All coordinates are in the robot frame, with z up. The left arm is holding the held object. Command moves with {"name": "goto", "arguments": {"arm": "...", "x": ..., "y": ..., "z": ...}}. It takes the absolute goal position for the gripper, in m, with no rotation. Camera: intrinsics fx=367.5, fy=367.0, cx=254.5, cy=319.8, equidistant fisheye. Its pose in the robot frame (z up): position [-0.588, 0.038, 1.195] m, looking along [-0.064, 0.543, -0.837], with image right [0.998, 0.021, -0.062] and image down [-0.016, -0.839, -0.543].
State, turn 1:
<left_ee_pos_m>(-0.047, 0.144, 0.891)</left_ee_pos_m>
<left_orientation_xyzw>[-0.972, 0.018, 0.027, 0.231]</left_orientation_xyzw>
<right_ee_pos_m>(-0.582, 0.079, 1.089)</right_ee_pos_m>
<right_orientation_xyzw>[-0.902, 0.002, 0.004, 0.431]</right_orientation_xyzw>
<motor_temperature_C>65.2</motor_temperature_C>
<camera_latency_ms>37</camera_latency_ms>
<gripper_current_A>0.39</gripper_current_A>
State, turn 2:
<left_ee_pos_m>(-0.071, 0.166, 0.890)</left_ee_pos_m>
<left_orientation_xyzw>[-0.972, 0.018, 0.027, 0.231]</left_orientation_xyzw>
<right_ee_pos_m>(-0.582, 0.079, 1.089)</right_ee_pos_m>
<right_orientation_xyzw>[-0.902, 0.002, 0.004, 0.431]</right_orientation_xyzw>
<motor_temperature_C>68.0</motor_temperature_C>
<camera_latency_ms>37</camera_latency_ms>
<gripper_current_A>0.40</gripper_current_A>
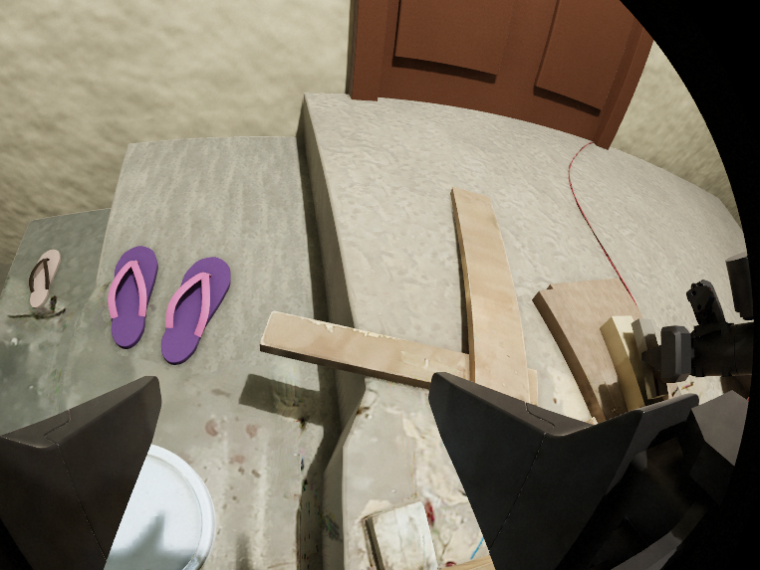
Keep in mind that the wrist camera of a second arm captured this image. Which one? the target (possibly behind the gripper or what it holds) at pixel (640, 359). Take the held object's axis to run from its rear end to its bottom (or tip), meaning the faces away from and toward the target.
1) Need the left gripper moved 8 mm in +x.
{"name": "goto", "arguments": {"arm": "left", "x": -0.063, "y": 0.166, "z": 0.890}}
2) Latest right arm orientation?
[-0.902, 0.002, 0.004, 0.431]
